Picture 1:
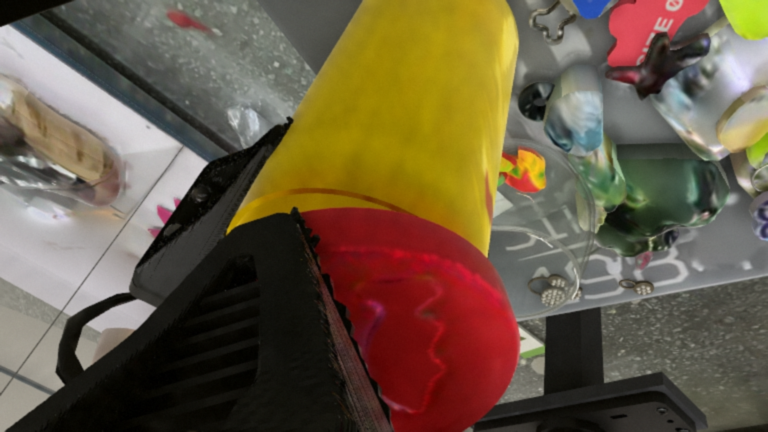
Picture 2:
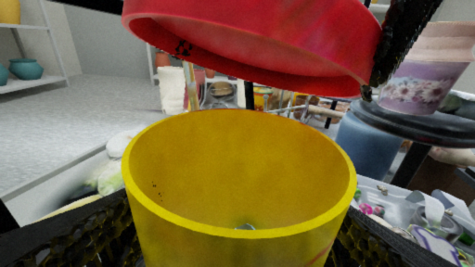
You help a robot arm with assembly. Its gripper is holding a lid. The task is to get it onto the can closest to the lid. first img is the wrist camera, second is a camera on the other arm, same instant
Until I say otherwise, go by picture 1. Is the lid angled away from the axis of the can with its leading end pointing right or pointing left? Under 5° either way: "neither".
left

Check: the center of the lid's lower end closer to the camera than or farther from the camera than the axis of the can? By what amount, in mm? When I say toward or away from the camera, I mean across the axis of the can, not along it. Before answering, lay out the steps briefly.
Picture 1: leading end at (347, 336), can at (349, 284)
Picture 2: leading end at (246, 69), can at (240, 141)
Let g be the gap along the axis, d the offset away from picture 1's camera, and s the offset to the right in picture 1
s ≈ 3.9 mm
In picture 1 it looks 13.5 mm out along the axis: 0.82 g + 0.57 d - 0.01 s = 13.5
In picture 2 it looks 29.5 mm out along the axis: 0.88 g - 0.45 d + 0.14 s = 29.5
Solving: g = 26.0 mm, d = -13.6 mm
Answer: closer, 13.6 mm

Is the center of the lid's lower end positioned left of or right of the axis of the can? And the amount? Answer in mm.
right, 3.9 mm

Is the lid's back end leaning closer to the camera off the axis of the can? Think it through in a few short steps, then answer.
Leading end at (347, 336)
10 mm back along its center line: (348, 368)
If it were straight, that would be at (336, 370)
The difference has a component of 3.6 px closer to the camera
At about 1.81 px/mm, that's 3.6 / 1.81 = 2.0 mm
Its back end leans asin(2.0 / 10) = 12° that way, so its leading end points farther from the camera
Answer: yes
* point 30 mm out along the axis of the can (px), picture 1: (322, 368)
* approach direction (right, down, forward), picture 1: [0.22, -0.71, 0.67]
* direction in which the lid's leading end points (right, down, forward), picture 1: [-0.08, -0.62, 0.78]
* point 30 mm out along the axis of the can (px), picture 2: (247, 62)
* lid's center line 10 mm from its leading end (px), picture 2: (252, 44)
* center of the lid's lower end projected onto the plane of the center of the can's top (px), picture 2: (241, 127)
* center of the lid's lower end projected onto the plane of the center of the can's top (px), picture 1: (369, 263)
